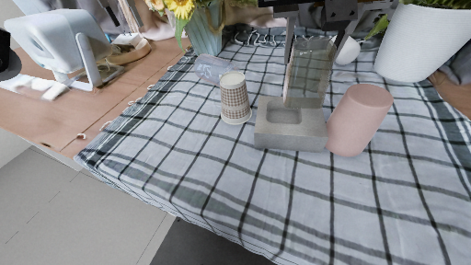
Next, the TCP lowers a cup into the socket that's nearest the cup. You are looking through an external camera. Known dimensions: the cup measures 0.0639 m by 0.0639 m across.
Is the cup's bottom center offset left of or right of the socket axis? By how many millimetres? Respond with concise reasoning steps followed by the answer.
Bottom at (301, 98), socket at (283, 111)
Gap along the axis ≈ 29.1 mm
Pushed straight in, it lands at (298, 110)
Its miss has a component of 14.3 px right
Scale that way ≈ 0.54 px/mm
Offset = 14.3 / 0.54 = 26.5 mm
=> 26.5 mm right
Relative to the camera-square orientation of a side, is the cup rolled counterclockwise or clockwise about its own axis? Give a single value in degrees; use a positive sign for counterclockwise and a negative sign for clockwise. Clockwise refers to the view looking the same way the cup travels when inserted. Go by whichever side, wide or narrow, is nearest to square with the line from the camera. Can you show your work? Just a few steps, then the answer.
Across its bottom, its midline runs from (283, 98) to (320, 98)
Square to the camera, that would run from (283, 96) to (320, 100)
So it's rolled about 12° counterclockwise
=> 12
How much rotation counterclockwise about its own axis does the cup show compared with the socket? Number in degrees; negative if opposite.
1
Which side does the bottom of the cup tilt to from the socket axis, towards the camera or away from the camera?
Towards
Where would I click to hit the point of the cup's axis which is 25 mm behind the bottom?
(304, 85)
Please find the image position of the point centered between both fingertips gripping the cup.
(308, 59)
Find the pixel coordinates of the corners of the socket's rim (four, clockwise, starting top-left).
(267, 100), (300, 101), (302, 124), (265, 122)
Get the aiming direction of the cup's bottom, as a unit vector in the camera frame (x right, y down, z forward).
[0.09, 0.72, 0.69]
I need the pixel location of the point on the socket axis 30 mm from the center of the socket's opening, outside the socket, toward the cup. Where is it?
(285, 99)
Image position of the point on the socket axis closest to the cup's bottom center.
(285, 99)
